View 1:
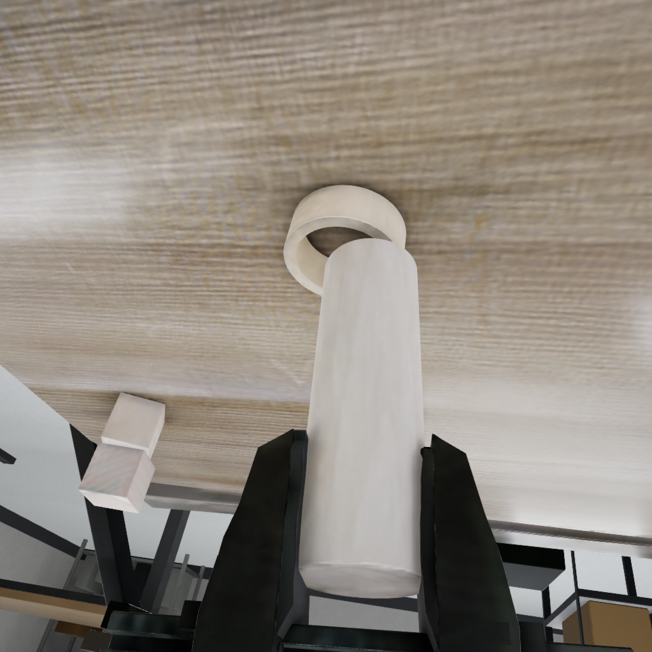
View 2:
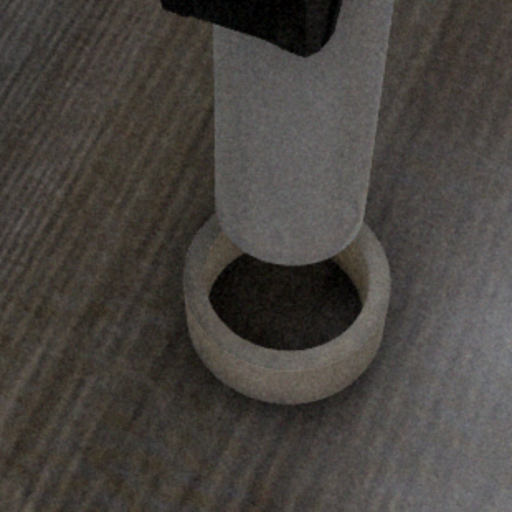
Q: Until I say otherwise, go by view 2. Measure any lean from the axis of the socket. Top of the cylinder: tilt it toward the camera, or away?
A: Toward
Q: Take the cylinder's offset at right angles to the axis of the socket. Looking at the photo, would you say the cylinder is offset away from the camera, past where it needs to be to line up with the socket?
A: Yes
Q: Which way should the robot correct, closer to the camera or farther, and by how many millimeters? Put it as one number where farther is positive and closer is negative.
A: -11.6 mm
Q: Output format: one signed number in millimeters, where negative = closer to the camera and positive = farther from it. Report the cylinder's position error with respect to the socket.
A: 11.6
